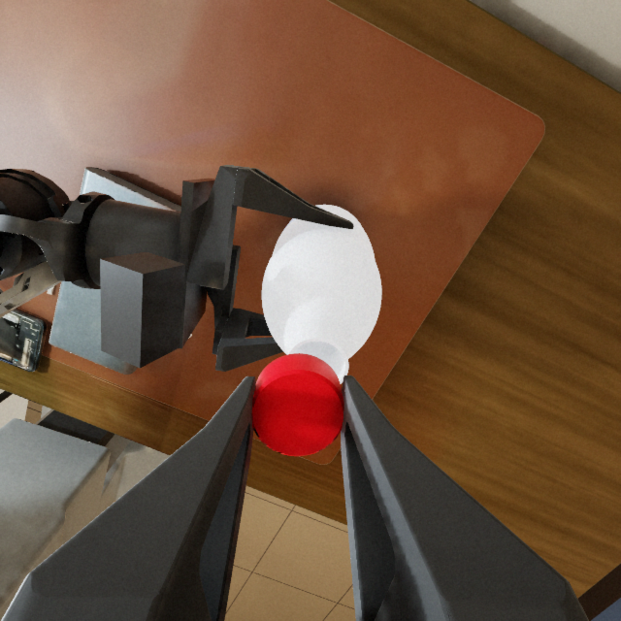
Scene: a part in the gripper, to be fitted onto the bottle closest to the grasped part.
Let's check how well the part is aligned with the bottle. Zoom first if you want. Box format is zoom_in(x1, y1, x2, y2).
zoom_in(220, 300, 370, 450)
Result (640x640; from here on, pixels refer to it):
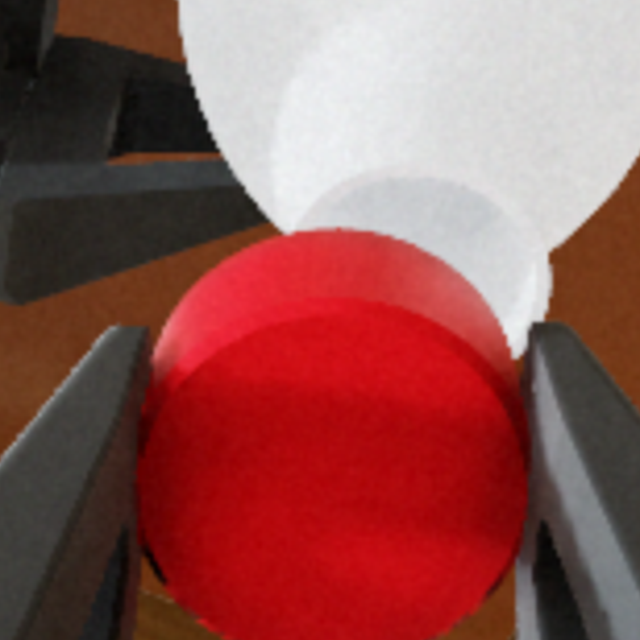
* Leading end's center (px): [333, 400]
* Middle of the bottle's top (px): [415, 283]
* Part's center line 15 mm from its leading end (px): [333, 491]
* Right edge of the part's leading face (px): [517, 413]
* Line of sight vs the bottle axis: 30 deg
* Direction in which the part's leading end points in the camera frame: [-0.03, -0.23, 0.97]
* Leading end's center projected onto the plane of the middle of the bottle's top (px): [345, 314]
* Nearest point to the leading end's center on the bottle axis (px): [410, 367]
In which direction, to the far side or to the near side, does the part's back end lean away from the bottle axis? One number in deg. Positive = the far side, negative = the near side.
-8
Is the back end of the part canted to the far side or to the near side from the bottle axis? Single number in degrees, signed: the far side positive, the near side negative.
-8
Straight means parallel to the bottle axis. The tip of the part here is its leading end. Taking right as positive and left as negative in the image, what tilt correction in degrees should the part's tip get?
4°
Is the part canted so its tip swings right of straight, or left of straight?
Left
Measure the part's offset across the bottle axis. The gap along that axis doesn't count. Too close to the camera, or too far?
Too far.
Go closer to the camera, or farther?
Closer.
